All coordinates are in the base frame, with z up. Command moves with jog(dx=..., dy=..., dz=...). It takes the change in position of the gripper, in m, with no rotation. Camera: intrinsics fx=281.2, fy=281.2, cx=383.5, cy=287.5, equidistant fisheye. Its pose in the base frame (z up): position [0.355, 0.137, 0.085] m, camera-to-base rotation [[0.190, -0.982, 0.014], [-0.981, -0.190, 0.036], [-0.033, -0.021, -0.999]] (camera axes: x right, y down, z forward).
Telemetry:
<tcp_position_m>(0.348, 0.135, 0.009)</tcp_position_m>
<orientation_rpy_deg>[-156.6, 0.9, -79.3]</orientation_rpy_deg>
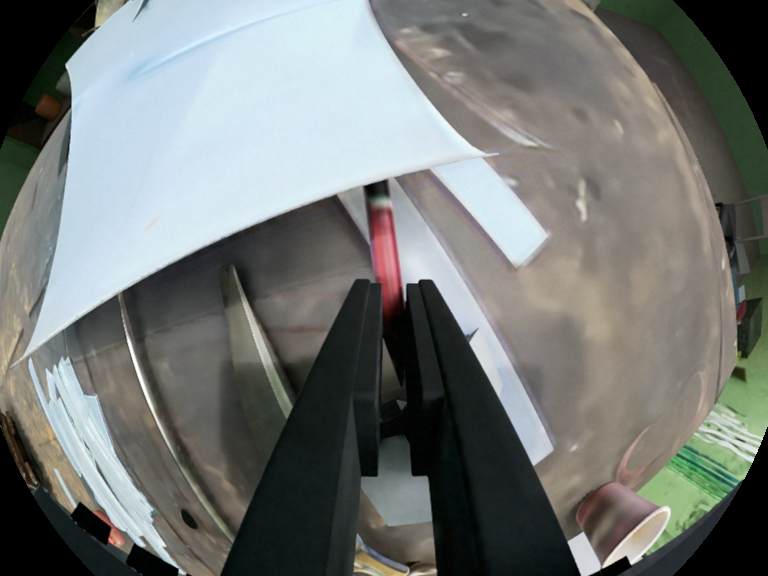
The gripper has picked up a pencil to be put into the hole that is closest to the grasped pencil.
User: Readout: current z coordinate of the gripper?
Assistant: 0.009 m
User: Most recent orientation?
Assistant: [-156.6, 0.9, -79.3]
